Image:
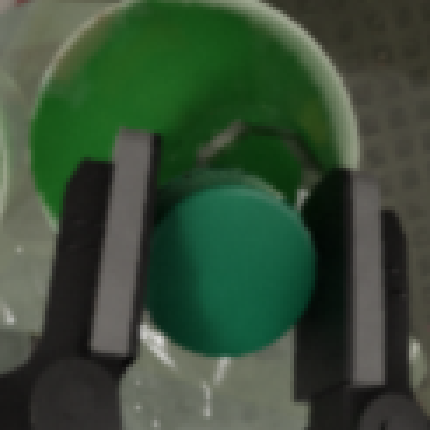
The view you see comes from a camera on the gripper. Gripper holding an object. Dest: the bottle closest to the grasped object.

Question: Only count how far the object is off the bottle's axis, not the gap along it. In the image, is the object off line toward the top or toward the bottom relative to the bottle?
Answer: Toward the bottom

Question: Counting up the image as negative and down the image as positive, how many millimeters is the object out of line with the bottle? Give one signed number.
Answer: +10.0 mm

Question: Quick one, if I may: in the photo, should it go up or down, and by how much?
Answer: Up, 10.0 mm

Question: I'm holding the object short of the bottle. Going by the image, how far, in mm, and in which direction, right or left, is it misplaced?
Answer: 10.6 mm, left

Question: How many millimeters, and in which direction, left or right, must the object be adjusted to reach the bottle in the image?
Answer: 10.6 mm, right

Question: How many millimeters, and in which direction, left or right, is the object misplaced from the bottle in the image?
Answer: 10.6 mm, left
